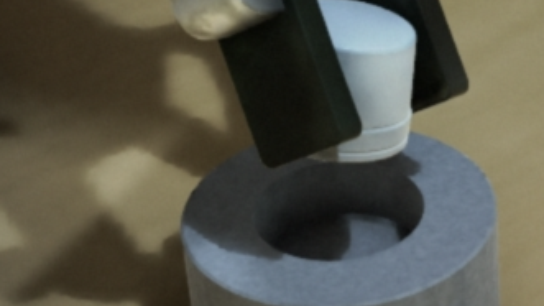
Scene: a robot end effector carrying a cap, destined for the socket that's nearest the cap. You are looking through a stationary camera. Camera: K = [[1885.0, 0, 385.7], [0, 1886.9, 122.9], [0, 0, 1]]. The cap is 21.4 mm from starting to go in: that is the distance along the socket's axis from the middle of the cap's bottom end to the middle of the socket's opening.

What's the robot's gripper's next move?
Tilt the cap's rear end 13 degrees left and 9 degrees toward the camera, pivoting on its bottom. Move the cap 2 mm away from the camera. Then guide it straight in.
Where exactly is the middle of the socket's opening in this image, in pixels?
[338, 209]
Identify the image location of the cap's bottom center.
[326, 128]
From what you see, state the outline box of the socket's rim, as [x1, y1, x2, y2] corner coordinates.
[252, 160, 423, 260]
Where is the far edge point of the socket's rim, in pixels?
[333, 161]
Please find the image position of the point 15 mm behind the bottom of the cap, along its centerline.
[337, 59]
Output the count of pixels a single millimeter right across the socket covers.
4.8
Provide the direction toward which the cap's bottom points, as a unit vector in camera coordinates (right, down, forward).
[-0.16, 0.91, 0.38]
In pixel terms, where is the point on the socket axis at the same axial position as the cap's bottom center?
[330, 122]
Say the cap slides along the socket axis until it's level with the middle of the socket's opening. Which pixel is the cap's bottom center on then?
[334, 215]
